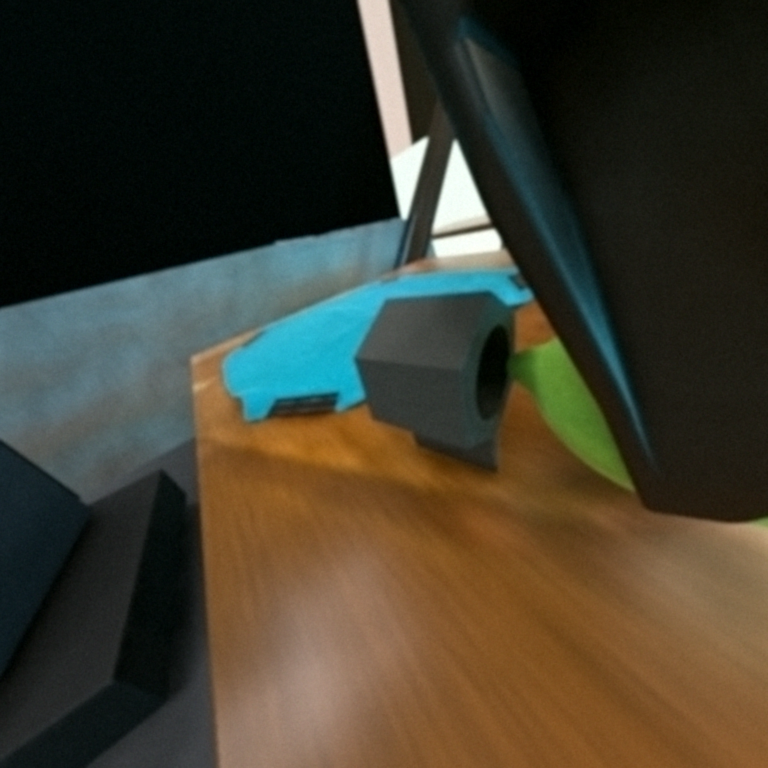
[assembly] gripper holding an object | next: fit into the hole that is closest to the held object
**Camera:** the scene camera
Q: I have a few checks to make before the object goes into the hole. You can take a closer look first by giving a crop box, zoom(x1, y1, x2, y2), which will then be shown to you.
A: zoom(430, 240, 660, 470)
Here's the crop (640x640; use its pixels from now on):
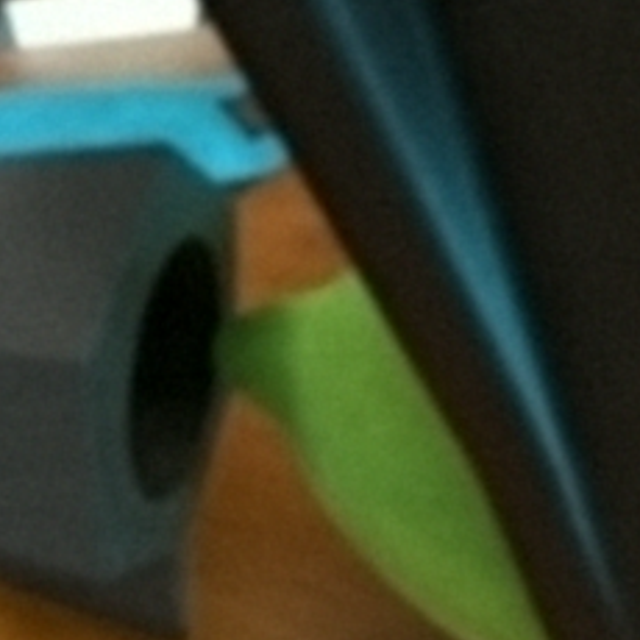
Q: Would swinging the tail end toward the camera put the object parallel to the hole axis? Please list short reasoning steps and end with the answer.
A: Leading end at (214, 341)
10 mm back along its center line: (318, 362)
If it were straight, that would be at (320, 350)
The difference has a component of 1.8 px away from the camera
At about 1.74 px/mm, that's 1.8 / 1.74 = 1.0 mm
Its tail end leans asin(1.0 / 10) = 6° that way, so its leading end points toward the camera
Answer: yes
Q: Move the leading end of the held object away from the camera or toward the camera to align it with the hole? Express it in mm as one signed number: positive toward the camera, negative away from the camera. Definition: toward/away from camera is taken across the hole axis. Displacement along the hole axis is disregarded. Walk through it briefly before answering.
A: Leading end at (214, 341), hole at (180, 371)
Gap along the axis ≈ 1.5 mm
Pushed straight in, it lands at (199, 340)
Its miss has a component of 14.9 px away from the camera
Scale that way ≈ 2.88 px/mm
Offset = 14.9 / 2.88 = 5.2 mm
Answer: 5.2
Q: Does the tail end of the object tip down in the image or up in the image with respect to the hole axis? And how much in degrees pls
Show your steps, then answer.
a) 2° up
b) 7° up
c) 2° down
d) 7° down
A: Leading end at (214, 341)
10 mm back along its center line: (318, 362)
If it were straight, that would be at (320, 350)
The difference has a component of 12.1 px down in the image
At about 10.05 px/mm, that's 12.1 / 10.05 = 1.2 mm
Its tail end leans asin(1.2 / 10) = 7° that way, so its leading end points up in the image
Answer: d
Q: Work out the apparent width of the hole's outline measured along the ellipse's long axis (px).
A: 273 px
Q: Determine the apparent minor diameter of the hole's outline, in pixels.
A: 87 px
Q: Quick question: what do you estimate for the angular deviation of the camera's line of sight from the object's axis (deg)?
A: 81°
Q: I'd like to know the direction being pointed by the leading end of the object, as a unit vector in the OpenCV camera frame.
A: [-0.81, -0.26, 0.53]
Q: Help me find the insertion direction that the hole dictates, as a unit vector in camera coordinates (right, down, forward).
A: [-0.76, -0.14, 0.63]
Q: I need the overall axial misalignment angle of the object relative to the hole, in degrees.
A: 9°
